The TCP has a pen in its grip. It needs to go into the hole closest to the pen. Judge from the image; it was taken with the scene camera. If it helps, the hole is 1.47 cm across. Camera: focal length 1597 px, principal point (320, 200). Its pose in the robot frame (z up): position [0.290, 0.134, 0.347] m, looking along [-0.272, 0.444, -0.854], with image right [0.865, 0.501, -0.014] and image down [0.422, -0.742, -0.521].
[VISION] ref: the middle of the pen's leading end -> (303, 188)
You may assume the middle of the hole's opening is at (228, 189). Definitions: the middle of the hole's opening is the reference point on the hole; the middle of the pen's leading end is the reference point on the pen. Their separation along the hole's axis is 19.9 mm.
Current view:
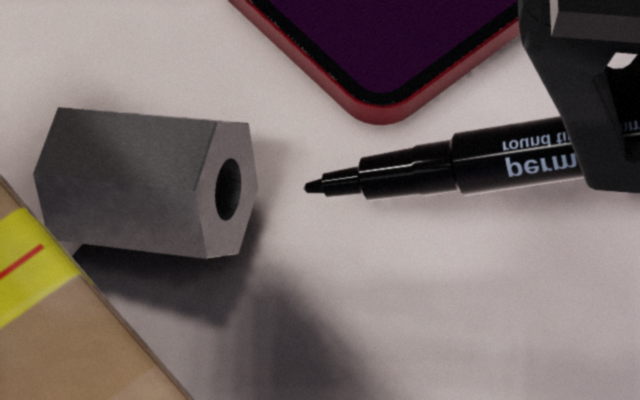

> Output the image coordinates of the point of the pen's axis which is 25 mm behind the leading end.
(408, 172)

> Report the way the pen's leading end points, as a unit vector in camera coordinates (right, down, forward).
[-0.95, 0.15, 0.28]

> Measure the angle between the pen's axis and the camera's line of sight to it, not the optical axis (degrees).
72.9

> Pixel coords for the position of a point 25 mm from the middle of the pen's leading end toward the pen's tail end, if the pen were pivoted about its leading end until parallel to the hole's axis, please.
(406, 199)

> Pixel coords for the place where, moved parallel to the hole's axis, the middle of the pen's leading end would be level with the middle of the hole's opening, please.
(224, 180)

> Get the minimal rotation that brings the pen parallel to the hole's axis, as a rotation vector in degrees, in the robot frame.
[2, 5, -14]

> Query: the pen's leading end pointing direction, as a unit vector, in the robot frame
[-0.84, -0.46, -0.31]

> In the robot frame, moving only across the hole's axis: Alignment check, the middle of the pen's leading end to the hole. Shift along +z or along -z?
-z

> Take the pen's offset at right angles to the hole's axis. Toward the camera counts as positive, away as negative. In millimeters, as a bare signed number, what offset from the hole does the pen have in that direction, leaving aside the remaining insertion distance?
3

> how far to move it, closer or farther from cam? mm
farther, 3 mm

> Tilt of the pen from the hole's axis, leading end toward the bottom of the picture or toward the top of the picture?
Down

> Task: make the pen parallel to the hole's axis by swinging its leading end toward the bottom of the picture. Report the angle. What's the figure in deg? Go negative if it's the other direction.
-14.1

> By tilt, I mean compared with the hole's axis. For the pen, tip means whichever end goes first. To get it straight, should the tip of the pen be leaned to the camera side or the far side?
Lean it 3.7° to the far side.

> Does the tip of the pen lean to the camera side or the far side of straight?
It leans to the camera side, by 3.7°.
